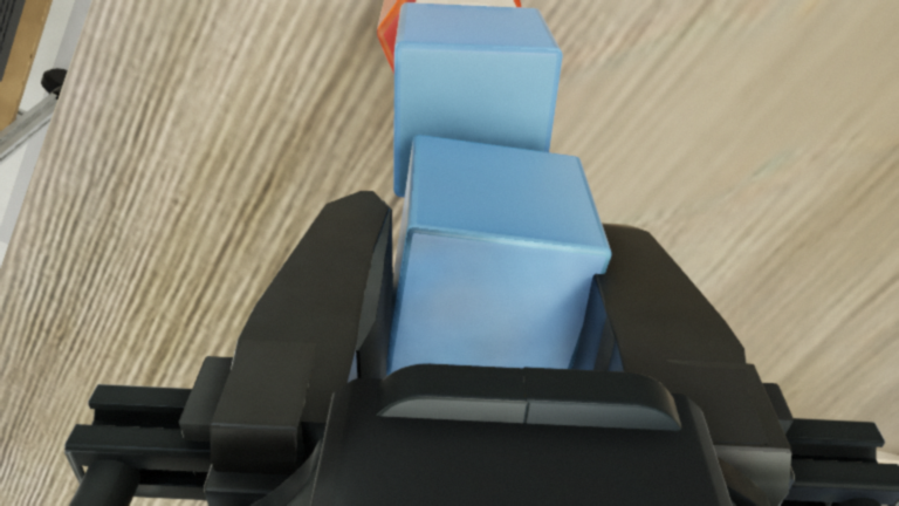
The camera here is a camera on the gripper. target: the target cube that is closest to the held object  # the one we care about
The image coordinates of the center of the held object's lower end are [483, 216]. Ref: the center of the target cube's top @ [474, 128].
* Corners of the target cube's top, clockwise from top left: [393, 41], [565, 49], [544, 204], [392, 199]
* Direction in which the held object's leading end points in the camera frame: [-0.01, -0.59, 0.81]
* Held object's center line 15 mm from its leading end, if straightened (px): [489, 260]
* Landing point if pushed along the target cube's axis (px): [482, 206]

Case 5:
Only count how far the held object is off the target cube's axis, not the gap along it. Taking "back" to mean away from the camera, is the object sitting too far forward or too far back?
too far back

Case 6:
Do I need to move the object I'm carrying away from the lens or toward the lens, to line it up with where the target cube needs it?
I need to move it toward the lens.

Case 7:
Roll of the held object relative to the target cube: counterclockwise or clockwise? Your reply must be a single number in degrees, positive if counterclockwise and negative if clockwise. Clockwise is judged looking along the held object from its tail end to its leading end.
-6

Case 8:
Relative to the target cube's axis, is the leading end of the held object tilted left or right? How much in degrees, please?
1° right

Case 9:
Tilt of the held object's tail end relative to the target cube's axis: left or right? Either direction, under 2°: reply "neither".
neither

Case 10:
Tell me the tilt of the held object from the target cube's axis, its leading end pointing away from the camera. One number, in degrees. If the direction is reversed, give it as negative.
-4

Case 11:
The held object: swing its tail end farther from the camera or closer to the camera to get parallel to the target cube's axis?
Closer

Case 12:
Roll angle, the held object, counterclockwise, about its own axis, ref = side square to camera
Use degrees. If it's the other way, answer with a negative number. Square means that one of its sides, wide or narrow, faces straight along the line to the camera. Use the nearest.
-15

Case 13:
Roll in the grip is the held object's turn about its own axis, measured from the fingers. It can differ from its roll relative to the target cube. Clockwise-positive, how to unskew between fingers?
-7°

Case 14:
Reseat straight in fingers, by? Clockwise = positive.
-7°
